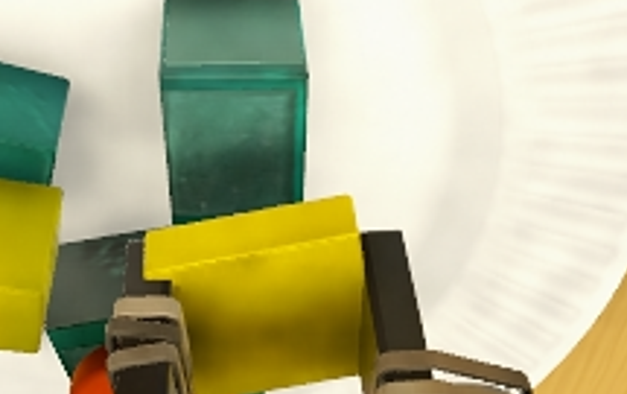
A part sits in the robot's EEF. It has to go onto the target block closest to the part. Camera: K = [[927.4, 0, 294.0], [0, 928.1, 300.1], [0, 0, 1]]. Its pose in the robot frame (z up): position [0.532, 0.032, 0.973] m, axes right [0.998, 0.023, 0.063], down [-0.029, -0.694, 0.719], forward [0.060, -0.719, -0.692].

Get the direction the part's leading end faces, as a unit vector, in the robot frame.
[-0.01, 0.01, -1.00]

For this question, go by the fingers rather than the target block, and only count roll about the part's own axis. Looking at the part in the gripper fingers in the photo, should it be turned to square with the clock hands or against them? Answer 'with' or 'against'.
with

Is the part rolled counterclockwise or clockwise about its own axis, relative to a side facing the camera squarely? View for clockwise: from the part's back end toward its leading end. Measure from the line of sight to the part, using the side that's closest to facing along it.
counterclockwise

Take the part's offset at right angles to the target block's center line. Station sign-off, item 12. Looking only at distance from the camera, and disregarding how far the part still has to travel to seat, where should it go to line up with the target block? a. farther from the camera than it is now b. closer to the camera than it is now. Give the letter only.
b

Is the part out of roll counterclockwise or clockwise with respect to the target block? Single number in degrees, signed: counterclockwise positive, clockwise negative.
+12

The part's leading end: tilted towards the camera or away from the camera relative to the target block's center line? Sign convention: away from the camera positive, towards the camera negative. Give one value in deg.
-1

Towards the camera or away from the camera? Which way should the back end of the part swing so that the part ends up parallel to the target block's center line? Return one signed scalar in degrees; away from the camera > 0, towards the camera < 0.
-1

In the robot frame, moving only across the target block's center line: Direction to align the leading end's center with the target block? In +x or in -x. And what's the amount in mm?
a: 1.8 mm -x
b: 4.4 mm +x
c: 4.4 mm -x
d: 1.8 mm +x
c

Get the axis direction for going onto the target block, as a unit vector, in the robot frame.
[0.00, 0.00, -1.00]

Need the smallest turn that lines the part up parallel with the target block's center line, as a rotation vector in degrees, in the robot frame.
[-1, -1, 0]
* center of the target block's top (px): (236, 163)
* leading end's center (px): (268, 283)
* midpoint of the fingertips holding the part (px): (267, 280)
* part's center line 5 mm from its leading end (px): (269, 305)
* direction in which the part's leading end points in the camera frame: [-0.08, -0.72, 0.69]
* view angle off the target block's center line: 38 degrees
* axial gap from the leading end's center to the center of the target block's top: 24.5 mm
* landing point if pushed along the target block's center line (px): (262, 185)
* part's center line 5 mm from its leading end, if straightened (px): (269, 305)
